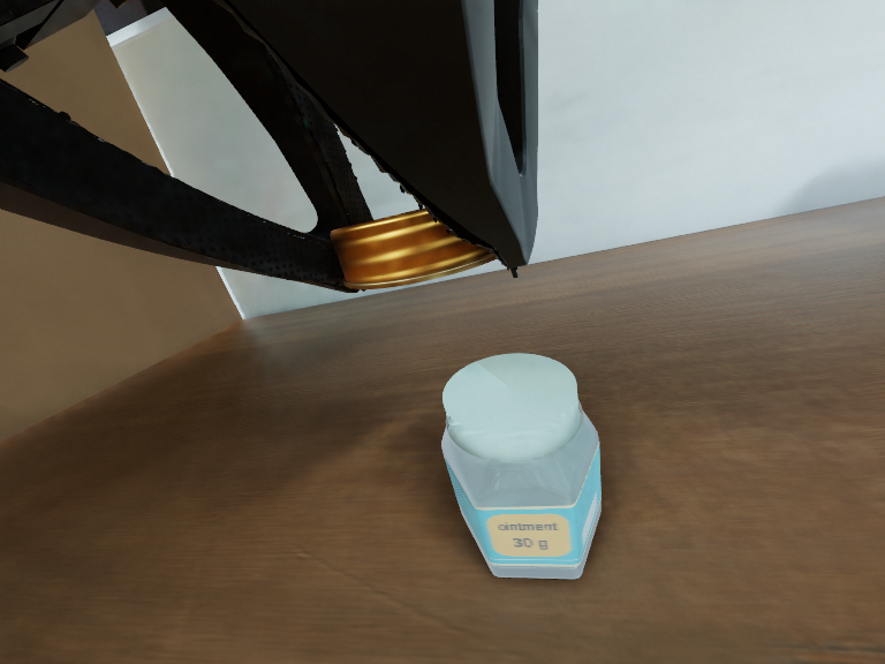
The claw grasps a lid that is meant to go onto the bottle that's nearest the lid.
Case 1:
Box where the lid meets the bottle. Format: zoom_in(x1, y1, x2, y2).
zoom_in(310, 190, 680, 560)
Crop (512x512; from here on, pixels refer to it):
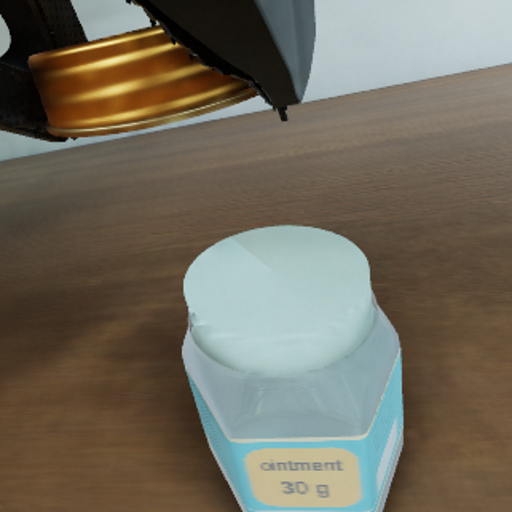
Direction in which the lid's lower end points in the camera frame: [0.21, 0.90, 0.39]
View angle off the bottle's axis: 56.2°
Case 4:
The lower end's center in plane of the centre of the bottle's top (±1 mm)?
No
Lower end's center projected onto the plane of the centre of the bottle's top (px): x=207, y=270
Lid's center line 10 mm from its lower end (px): x=151, y=37
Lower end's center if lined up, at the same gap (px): x=239, y=85
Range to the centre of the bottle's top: 8.3 cm
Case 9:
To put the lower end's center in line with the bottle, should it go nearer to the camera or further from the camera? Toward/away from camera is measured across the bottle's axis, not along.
Nearer
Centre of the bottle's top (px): x=271, y=269
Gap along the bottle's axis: 34.9 mm
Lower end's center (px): x=165, y=98
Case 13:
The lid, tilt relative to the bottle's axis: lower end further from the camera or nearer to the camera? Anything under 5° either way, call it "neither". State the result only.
neither
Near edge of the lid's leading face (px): x=158, y=128
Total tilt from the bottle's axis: 1.0°
